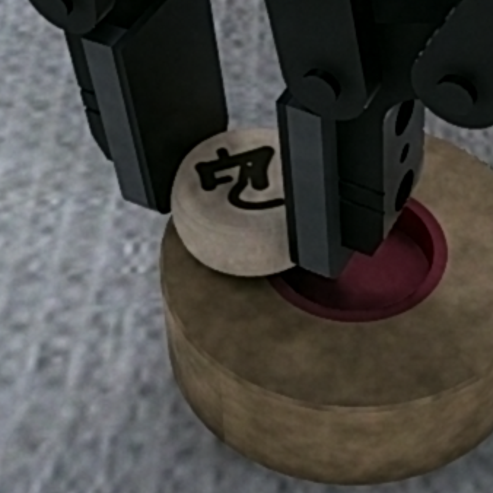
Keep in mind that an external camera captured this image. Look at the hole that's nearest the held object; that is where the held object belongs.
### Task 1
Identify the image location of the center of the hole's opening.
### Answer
x=353, y=247

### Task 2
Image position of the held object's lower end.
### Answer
x=253, y=224

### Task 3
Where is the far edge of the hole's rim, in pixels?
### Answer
x=351, y=190

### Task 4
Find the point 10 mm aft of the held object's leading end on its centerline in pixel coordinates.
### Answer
x=251, y=179

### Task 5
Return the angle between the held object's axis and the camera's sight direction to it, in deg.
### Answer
44°

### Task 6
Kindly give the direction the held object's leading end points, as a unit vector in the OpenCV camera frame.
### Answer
[-0.02, 0.77, 0.63]

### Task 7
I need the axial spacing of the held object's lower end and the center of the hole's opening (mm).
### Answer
4.5 mm

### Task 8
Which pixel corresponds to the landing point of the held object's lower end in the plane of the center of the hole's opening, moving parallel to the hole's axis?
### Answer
x=254, y=243

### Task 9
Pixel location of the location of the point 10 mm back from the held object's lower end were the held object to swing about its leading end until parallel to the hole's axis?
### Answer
x=252, y=180

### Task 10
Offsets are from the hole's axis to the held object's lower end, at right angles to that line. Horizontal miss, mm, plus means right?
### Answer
-16.0 mm

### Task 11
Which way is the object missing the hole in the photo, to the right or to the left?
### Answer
It's missing it to the left.

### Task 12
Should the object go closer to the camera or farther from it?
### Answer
Closer

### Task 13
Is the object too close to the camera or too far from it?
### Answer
Too far

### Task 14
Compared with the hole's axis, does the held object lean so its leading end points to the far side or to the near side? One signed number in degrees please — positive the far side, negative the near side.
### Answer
-1
